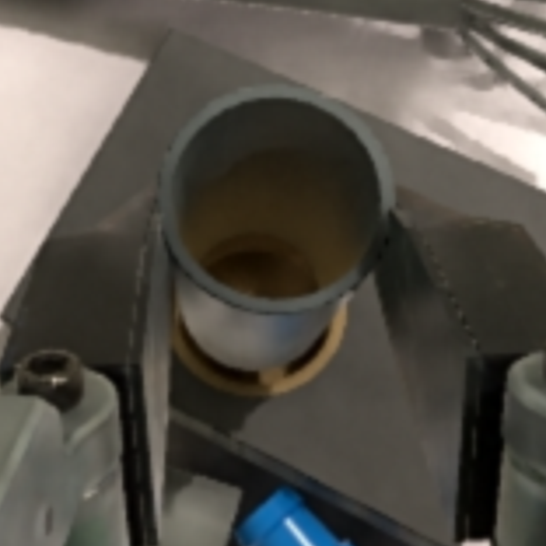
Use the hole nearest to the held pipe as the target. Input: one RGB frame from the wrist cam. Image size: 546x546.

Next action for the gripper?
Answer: Tilt the held pipe's upper end 5° up in the image, pivoting on its lower end. Then slide it straight in.
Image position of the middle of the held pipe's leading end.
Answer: (254, 295)
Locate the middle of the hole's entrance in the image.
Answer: (254, 304)
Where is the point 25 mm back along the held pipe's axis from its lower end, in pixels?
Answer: (259, 271)
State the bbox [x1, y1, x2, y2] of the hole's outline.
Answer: [174, 228, 335, 384]
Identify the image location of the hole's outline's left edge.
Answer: (174, 304)
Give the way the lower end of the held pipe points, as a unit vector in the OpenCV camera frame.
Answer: [0.01, 0.24, 0.97]
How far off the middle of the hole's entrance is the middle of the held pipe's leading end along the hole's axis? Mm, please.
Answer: Unclear when looking along the axis: probably 0 to 12 mm. A look from the side would settle it.
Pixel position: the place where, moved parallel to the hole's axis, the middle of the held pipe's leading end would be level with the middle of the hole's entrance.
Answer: (253, 305)
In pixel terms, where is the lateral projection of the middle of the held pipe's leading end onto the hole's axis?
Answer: (255, 294)
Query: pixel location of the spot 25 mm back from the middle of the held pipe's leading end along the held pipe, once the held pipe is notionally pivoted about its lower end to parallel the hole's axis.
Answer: (256, 258)
